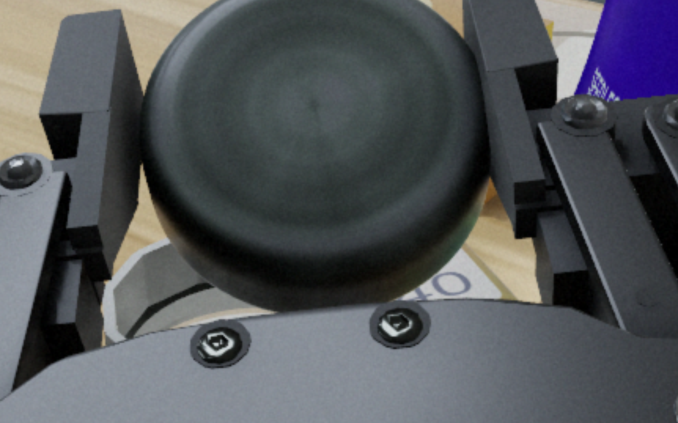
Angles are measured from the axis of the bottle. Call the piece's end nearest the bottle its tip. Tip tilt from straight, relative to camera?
32° away from the camera.
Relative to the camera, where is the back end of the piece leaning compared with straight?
Toward the camera
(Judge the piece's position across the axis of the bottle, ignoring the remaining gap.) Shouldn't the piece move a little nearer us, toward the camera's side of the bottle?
Yes
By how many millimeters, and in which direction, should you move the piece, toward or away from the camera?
1.7 mm toward the camera
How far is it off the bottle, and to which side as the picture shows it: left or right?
10.4 mm to the right
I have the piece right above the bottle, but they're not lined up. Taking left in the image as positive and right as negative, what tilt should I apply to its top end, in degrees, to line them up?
-3°
